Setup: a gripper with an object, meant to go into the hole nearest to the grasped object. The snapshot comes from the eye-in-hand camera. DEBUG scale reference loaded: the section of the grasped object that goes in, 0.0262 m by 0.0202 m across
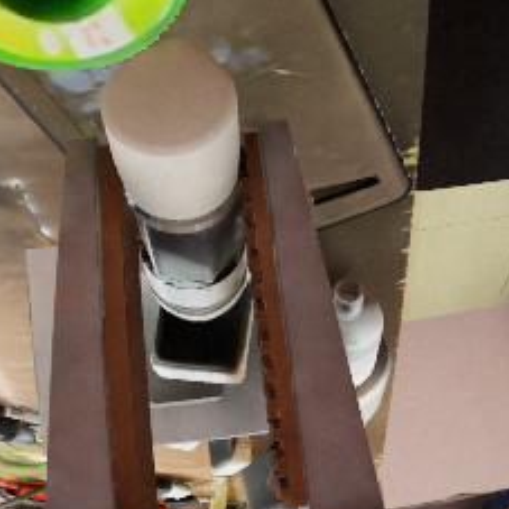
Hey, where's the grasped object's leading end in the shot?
(208,325)

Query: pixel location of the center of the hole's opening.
(166,337)

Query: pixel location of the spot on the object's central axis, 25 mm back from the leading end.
(199,276)

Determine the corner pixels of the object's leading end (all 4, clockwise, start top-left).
(174,266), (258,274), (245,388), (155,378)

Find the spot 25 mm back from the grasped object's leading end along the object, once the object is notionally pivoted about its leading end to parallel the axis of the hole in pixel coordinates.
(200,317)

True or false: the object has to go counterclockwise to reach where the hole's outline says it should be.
True.

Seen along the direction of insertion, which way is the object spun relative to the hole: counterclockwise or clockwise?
It's spun clockwise.

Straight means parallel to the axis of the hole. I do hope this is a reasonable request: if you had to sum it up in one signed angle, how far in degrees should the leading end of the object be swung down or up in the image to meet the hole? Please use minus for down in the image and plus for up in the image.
+17°

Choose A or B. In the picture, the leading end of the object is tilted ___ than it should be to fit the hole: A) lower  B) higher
A

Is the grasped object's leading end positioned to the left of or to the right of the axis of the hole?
right

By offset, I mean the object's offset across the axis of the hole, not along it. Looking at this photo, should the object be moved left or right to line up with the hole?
It should be moved left.

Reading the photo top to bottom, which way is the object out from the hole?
Toward the top

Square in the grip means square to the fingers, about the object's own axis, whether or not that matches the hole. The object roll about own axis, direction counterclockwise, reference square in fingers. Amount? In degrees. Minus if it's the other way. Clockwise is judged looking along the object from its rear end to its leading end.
-13
